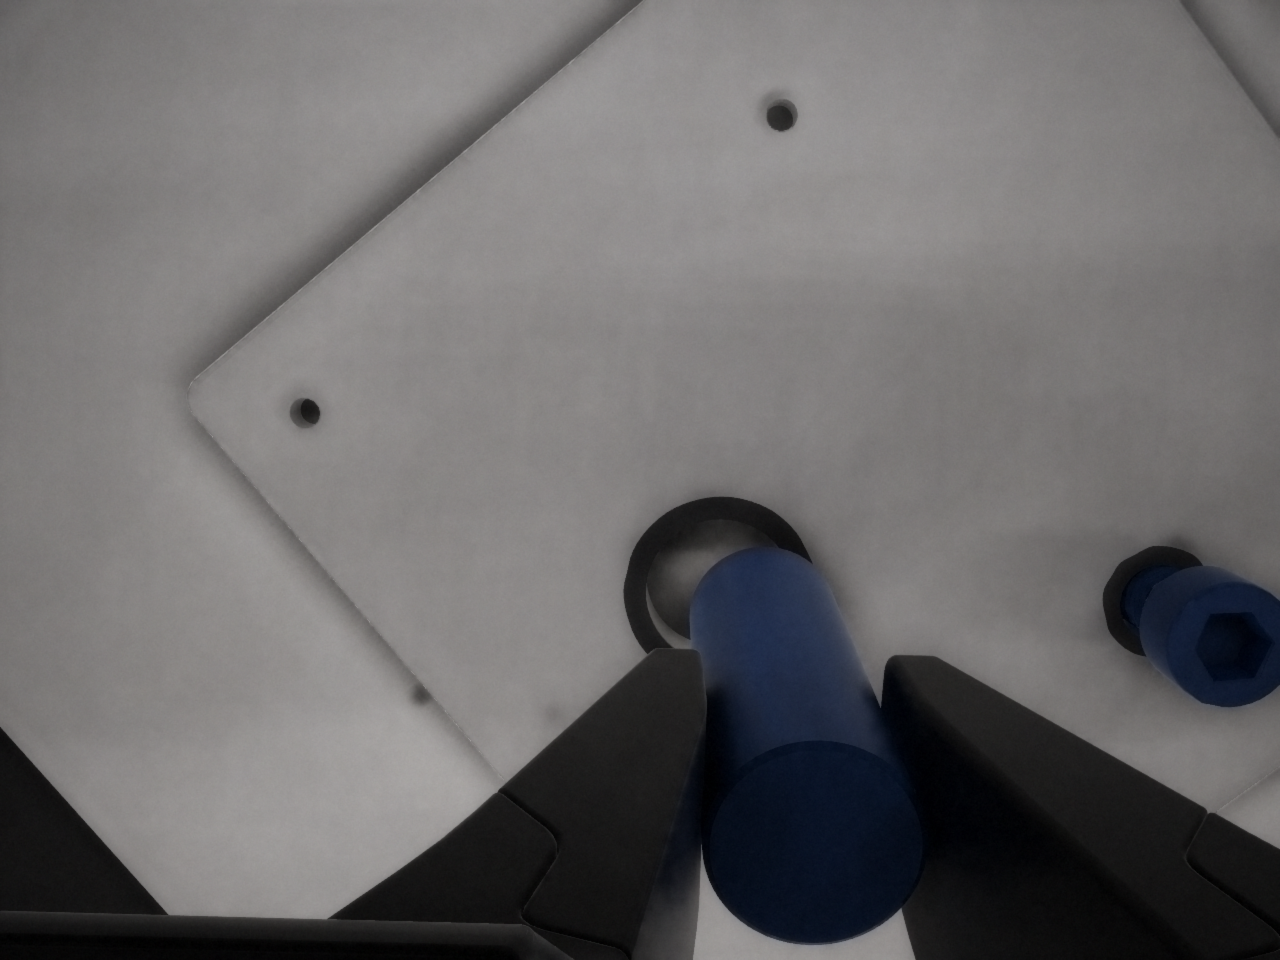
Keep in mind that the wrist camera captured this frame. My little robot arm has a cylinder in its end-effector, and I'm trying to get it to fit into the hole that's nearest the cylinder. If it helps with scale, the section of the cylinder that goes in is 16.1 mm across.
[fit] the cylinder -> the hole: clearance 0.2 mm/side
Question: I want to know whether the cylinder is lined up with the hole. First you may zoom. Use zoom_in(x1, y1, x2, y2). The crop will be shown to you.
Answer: zoom_in(460, 430, 980, 950)
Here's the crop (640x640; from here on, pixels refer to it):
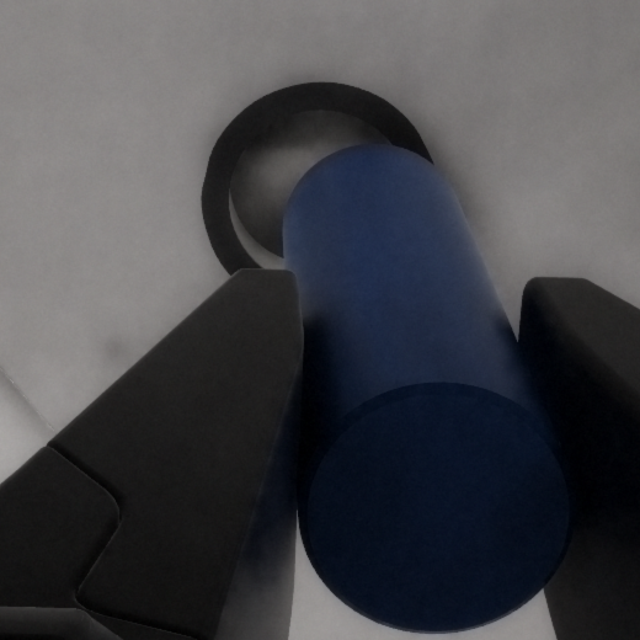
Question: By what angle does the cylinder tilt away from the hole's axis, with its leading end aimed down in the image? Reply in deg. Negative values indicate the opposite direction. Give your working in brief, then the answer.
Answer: Leading end at [372, 228]
50 mm back along its center line: [444, 510]
If it were straight, that would be at [440, 444]
The difference has a component of 67.4 px down in the image
At about 16.6 px/mm, that's 67.4 / 16.6 = 4.1 mm
Its rear end leans asin(4.1 / 50) = 5° that way, so its leading end points up in the image
So: -5
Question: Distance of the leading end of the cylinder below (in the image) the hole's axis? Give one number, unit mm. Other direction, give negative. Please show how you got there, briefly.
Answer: Leading end at [372, 228], hole at [319, 199]
Gap along the axis ≈ 3.9 mm
Pushed straight in, it lands at [368, 217]
Its miss has a component of 17.4 px down in the image
Scale that way ≈ 10.65 px/mm
Offset = 17.4 / 10.65 = 1.6 mm
So: 1.6
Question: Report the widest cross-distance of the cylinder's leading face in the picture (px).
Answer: 180
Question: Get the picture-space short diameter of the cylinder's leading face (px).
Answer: 169
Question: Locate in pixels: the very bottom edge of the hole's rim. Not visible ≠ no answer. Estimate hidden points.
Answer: [318, 288]
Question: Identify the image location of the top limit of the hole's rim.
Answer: [320, 109]
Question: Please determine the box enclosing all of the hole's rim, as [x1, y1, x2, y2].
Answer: [228, 110, 410, 288]
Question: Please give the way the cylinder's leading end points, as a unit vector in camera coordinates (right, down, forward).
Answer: [0.01, -0.22, 0.98]
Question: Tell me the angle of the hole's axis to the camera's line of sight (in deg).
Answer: 13
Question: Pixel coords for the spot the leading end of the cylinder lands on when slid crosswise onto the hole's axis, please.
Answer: [321, 209]
